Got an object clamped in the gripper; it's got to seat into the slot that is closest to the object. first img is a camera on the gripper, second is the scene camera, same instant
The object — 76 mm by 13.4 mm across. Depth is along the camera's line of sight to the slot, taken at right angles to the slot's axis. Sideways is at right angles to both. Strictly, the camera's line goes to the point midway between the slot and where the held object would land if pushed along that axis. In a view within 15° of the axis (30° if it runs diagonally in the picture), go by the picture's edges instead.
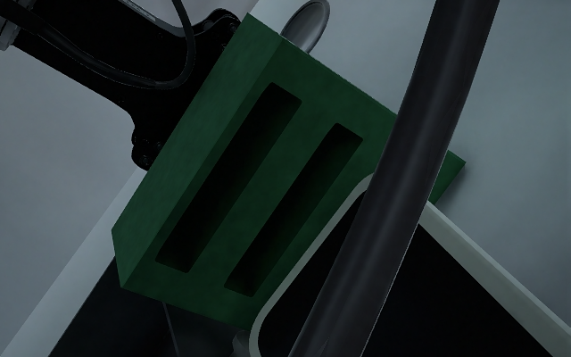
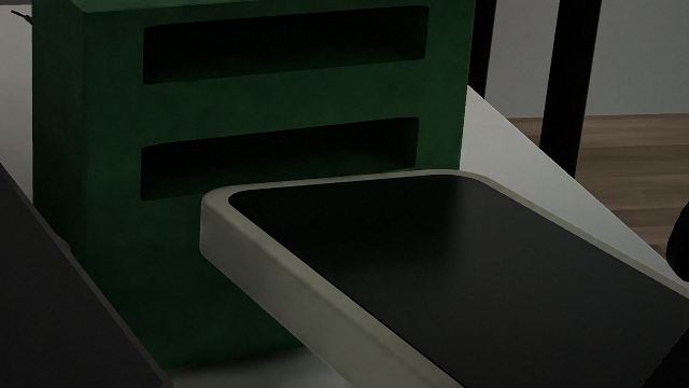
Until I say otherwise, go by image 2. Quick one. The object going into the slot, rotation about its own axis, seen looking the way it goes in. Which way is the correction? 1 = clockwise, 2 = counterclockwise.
2

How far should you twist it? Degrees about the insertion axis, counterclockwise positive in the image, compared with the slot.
+2.3

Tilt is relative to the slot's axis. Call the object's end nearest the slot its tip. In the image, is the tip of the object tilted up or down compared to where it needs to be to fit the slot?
down

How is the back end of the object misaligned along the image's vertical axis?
Tilted up

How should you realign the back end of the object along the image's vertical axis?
Tilt it down

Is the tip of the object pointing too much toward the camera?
No
